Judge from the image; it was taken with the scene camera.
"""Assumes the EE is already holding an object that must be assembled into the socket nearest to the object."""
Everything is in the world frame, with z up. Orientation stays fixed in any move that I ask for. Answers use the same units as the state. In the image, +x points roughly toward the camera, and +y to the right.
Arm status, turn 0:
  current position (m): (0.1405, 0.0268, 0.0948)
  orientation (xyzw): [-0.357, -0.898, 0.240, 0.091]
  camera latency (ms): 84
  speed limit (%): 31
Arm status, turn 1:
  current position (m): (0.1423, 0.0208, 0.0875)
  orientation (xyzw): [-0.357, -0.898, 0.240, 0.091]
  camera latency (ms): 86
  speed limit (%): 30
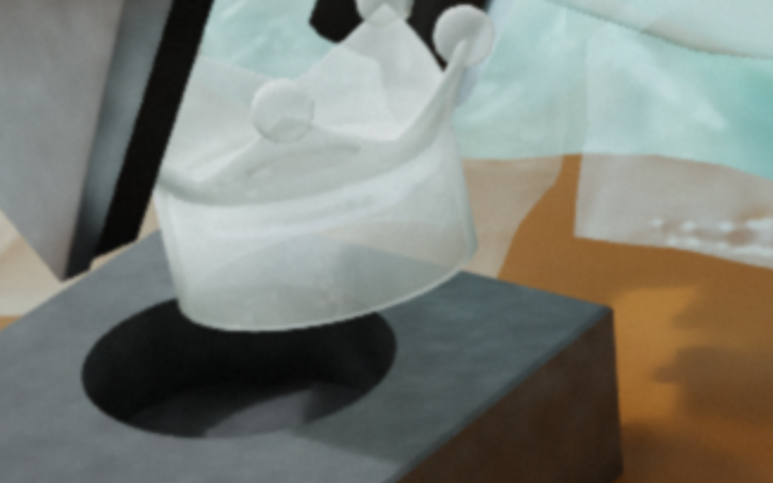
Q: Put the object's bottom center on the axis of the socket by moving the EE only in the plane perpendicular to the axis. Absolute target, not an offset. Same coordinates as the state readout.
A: (0.1534, 0.0101, 0.0875)
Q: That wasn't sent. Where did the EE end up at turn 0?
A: (0.1405, 0.0268, 0.0948)
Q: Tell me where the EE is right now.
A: (0.1423, 0.0208, 0.0875)
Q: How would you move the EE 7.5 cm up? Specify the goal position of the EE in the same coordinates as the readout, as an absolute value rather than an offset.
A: (0.1423, 0.0208, 0.1625)
